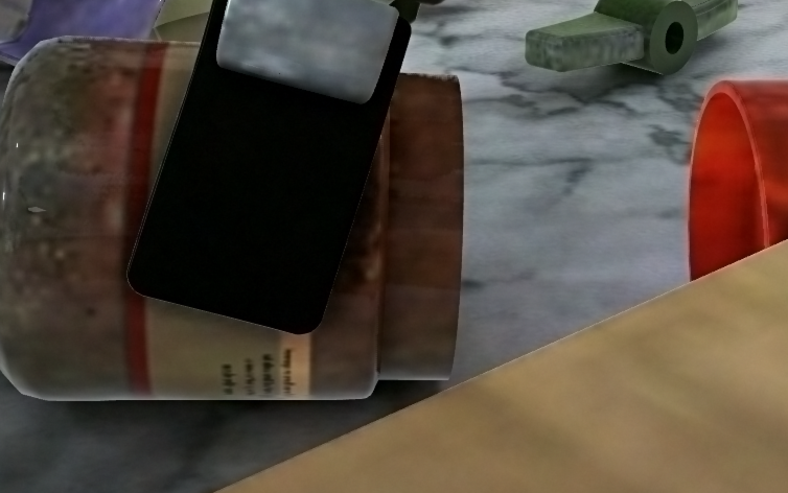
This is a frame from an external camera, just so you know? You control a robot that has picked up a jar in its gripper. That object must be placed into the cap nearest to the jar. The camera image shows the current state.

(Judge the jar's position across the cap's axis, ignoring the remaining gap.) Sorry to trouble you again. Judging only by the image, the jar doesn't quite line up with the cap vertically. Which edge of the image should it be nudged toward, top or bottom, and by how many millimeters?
Bottom, 4.4 mm
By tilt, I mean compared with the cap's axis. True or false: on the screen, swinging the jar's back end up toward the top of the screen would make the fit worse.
True
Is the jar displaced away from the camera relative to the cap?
Yes
